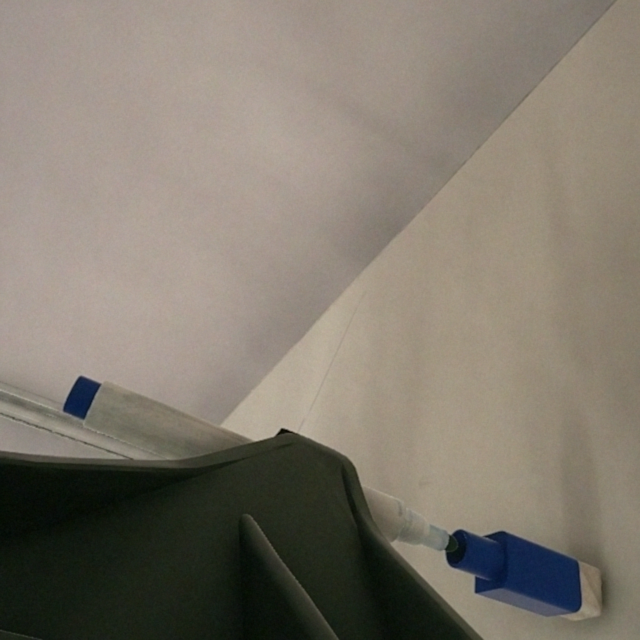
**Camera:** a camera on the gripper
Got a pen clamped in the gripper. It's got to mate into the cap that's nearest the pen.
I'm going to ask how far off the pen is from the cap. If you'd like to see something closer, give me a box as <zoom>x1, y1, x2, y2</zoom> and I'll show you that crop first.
<zoom>330, 410, 560, 640</zoom>
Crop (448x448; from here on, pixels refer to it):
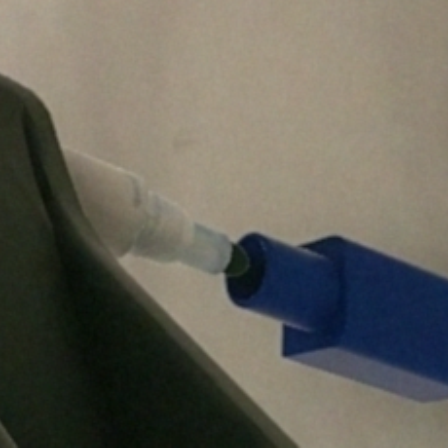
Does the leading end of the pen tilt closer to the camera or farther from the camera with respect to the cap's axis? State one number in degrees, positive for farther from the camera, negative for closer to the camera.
-4
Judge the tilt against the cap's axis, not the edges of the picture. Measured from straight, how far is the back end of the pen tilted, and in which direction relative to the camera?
4°, away from the camera
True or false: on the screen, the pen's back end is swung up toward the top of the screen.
True
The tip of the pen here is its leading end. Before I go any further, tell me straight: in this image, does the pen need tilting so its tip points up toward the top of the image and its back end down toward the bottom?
Yes
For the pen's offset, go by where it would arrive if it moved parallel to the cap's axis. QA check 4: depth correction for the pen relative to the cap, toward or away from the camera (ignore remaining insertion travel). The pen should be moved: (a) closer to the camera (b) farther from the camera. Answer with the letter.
b
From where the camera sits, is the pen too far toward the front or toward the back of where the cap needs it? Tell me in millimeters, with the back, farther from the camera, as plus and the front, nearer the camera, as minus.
-8.1 mm
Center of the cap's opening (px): (246, 269)
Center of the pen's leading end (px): (245, 265)
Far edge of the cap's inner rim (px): (229, 262)
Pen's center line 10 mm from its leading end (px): (170, 234)
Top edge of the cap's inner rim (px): (254, 238)
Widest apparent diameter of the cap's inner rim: 64 px
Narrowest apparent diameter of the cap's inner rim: 37 px
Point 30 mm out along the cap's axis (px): (31, 192)
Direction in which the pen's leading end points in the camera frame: [0.88, 0.41, 0.22]
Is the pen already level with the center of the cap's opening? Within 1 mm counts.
No
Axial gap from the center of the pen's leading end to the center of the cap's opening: 5.9 mm
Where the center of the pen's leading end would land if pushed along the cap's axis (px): (288, 280)
